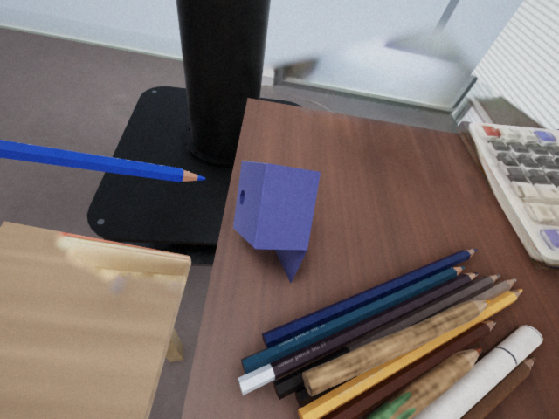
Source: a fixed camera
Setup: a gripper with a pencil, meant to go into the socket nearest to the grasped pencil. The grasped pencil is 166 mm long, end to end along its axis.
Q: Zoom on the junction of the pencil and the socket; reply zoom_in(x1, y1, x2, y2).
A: zoom_in(120, 110, 270, 260)
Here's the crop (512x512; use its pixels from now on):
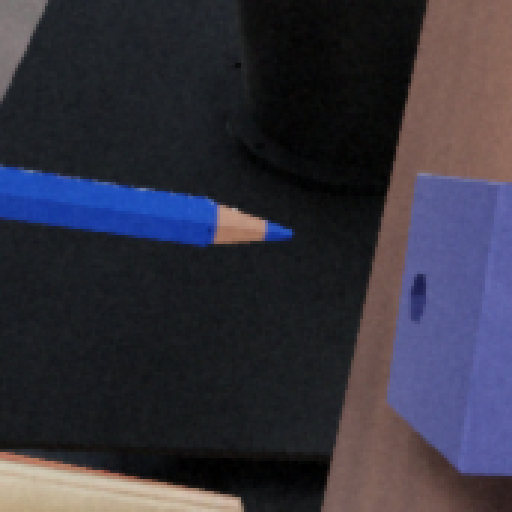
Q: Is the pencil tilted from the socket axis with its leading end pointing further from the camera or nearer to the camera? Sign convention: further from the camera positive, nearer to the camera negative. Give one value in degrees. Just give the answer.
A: 3
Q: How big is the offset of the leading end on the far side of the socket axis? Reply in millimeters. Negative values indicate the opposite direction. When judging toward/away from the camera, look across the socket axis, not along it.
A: 6.7
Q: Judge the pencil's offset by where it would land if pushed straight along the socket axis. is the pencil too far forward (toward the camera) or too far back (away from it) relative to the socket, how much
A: too far back, 6.7 mm
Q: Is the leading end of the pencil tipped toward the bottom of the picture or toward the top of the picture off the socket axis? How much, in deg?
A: Down, 1°
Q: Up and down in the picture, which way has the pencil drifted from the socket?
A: Up
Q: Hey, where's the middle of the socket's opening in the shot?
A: (417, 298)
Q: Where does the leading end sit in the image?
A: (291, 234)
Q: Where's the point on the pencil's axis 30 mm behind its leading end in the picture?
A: (66, 201)
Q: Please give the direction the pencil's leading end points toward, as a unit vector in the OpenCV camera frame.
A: [0.88, 0.10, 0.47]
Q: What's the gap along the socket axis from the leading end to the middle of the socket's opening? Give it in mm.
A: 18.3 mm
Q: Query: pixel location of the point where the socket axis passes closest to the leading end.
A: (294, 285)
